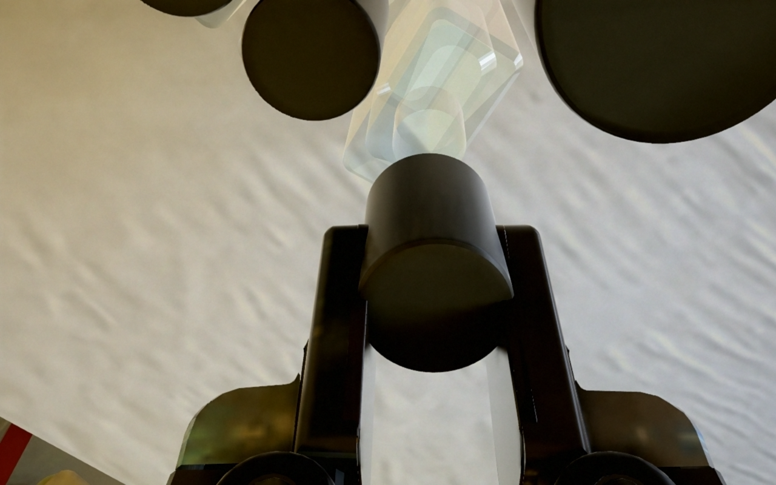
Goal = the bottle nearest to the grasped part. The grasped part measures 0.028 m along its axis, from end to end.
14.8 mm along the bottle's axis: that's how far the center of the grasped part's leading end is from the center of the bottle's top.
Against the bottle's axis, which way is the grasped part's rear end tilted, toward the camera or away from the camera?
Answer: Toward

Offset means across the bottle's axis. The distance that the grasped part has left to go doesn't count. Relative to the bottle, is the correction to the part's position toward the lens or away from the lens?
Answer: Toward the lens

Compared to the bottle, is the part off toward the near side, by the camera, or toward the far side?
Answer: Toward the far side, 5 mm.
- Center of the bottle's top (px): x=429, y=144
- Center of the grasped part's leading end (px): x=428, y=211
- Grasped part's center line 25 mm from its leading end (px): x=434, y=301
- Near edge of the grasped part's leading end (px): x=427, y=153
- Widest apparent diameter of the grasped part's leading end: 125 px
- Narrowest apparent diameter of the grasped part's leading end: 111 px
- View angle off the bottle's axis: 23 deg
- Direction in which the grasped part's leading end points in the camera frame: [0.02, -0.48, 0.88]
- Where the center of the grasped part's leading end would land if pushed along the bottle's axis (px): x=427, y=170
